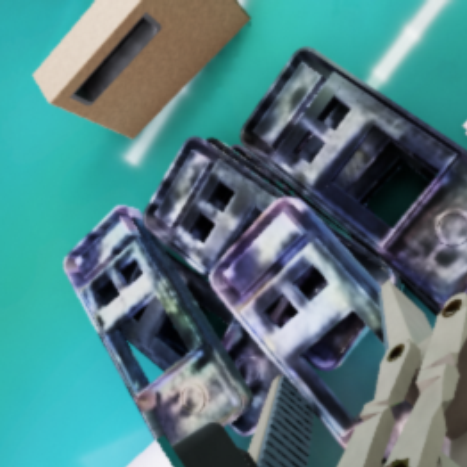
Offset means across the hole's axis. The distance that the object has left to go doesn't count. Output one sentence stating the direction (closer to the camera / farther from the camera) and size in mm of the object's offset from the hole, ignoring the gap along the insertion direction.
The object is 15.2 mm closer to the camera.
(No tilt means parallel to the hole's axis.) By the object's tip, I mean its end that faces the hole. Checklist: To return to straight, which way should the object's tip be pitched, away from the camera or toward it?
The tip should be pitched 4.7° away from the camera.
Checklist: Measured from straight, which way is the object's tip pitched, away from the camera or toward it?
The tip is pitched 4.7° toward the camera.
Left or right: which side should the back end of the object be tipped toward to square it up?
Left
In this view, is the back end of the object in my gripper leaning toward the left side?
No
